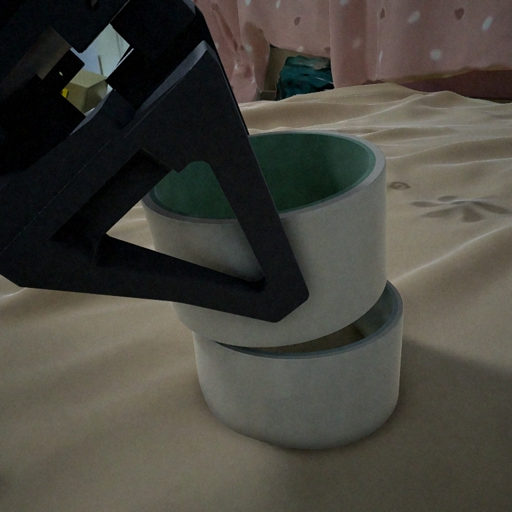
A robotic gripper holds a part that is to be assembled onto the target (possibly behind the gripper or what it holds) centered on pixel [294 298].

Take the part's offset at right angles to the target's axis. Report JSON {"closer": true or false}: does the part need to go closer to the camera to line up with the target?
{"closer": true}
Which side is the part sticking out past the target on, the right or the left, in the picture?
left
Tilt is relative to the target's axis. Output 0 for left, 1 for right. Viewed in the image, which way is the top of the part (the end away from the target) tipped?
0
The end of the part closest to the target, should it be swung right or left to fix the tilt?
It should be swung left.
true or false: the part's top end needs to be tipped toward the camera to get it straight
false
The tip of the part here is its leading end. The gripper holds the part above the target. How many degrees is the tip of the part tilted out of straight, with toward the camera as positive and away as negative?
-7.5°
